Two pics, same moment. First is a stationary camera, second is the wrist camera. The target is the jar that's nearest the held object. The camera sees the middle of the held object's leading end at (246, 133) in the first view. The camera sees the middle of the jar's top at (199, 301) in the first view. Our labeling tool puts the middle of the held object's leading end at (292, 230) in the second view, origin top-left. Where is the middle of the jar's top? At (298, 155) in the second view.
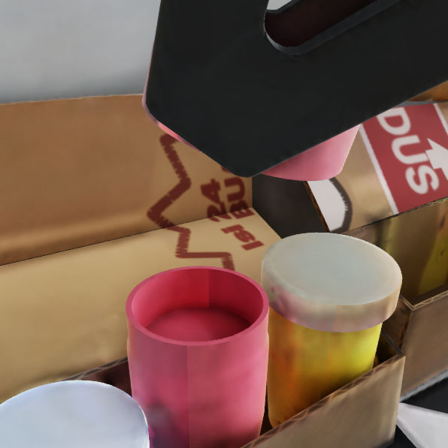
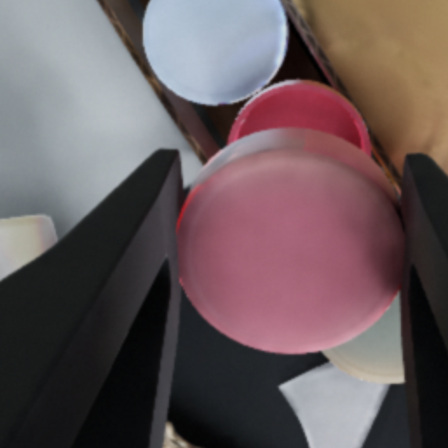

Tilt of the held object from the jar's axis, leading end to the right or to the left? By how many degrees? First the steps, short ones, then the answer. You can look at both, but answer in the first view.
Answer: Leading end at (246, 133)
10 mm back along its center line: (266, 66)
If it were straight, that would be at (249, 62)
The difference has a component of 17.8 px to the right
At about 7.21 px/mm, that's 17.8 / 7.21 = 2.5 mm
Its rear end leans asin(2.5 / 10) = 14° that way, so its leading end points to the left
Answer: Left, 14 deg
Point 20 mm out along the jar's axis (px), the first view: (197, 198)
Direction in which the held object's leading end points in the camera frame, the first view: [-0.35, 0.80, 0.48]
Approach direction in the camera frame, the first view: [-0.11, 0.84, 0.53]
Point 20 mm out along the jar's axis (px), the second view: (298, 168)
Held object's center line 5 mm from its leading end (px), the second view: (291, 245)
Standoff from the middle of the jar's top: 31.1 mm
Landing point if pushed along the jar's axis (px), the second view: (294, 198)
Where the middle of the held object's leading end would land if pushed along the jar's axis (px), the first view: (241, 304)
